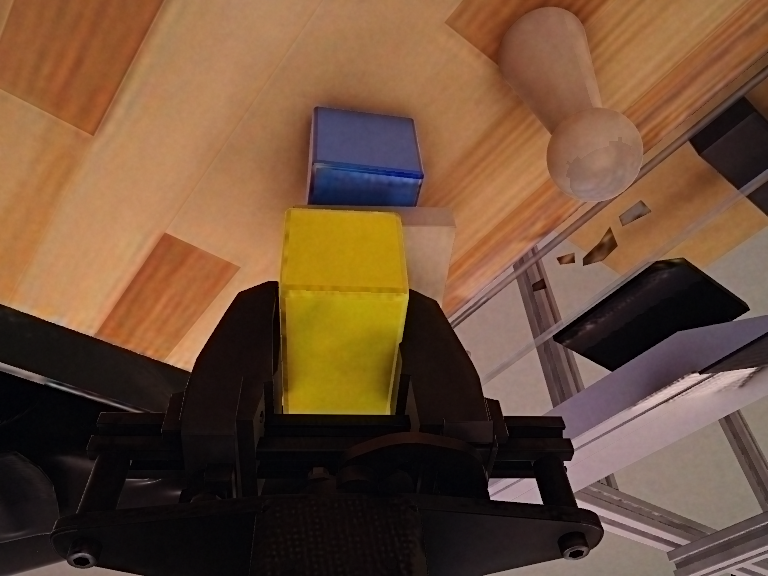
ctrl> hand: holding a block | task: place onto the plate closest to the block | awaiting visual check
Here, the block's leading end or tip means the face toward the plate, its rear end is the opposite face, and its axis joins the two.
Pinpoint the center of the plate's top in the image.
(370, 287)

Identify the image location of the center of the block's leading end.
(339, 295)

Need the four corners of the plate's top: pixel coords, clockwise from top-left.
(290, 223), (458, 226), (436, 339), (295, 338)

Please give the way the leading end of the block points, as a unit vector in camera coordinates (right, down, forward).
[-0.05, -0.70, 0.71]

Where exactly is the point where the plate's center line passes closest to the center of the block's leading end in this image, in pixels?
(371, 299)

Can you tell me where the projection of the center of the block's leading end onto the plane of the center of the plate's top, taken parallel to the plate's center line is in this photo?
(339, 283)

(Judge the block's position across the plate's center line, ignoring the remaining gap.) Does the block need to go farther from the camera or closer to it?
Farther from the camera, by 2.1 mm.

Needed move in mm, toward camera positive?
-2.1 mm

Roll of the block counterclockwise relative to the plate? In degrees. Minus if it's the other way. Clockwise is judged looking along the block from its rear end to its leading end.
-1

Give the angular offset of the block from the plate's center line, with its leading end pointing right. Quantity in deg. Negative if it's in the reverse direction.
0
